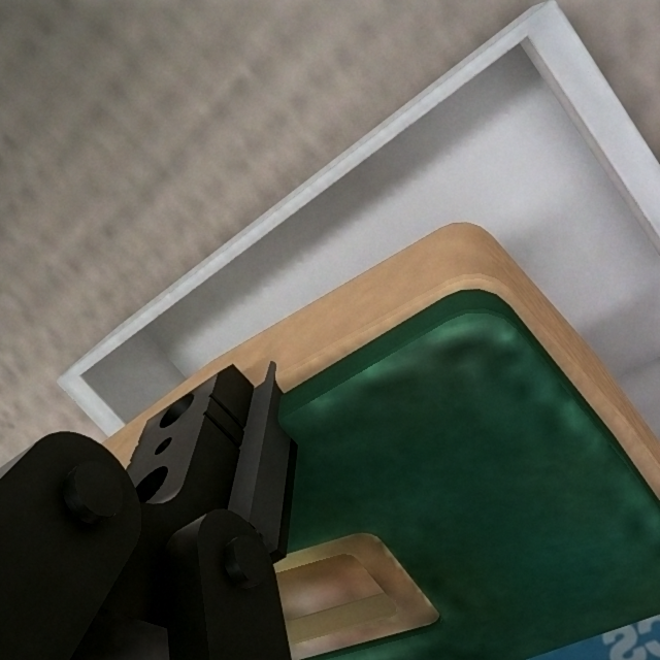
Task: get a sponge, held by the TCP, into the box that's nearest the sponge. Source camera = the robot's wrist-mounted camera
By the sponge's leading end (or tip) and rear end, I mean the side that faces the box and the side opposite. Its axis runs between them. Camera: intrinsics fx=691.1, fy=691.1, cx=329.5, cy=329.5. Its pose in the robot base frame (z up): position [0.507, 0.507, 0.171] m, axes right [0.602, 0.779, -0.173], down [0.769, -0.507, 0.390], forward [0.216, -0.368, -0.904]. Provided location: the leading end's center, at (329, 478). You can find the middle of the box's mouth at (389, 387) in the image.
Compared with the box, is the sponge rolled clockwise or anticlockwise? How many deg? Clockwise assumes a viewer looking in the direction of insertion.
clockwise, 1 deg
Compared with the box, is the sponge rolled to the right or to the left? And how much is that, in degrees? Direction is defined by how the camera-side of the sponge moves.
right, 1 deg
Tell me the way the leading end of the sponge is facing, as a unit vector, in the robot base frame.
[-0.16, 0.00, -0.99]
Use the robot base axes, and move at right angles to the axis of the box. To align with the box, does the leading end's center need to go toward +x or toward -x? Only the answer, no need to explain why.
-x
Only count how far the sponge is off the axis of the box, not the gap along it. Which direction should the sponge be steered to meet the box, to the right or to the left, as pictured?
It should be steered to the right.
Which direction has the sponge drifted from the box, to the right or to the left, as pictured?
It has drifted to the left.
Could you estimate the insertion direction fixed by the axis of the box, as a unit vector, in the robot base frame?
[0.00, 0.00, -1.00]
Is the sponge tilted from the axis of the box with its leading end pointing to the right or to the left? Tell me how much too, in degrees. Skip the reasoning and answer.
left, 7 deg
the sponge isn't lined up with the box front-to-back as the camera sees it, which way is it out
back, away from the camera
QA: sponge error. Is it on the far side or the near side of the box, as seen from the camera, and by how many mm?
Far side, 12.3 mm
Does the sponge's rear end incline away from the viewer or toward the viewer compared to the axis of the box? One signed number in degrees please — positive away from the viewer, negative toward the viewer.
+6
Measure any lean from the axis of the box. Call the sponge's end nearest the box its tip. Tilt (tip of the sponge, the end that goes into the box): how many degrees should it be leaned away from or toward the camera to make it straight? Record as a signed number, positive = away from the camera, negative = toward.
6°
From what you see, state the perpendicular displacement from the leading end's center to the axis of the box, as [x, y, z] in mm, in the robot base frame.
[-2.5, 14.2, 0.0]
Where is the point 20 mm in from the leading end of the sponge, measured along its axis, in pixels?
(321, 557)
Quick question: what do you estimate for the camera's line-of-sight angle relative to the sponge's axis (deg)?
43 deg
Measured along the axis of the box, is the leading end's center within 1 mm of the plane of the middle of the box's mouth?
no
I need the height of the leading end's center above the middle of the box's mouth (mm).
21.1 mm
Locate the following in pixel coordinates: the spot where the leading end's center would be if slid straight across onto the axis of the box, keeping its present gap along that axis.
(378, 437)
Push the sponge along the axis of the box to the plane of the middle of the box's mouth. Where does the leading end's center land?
(345, 424)
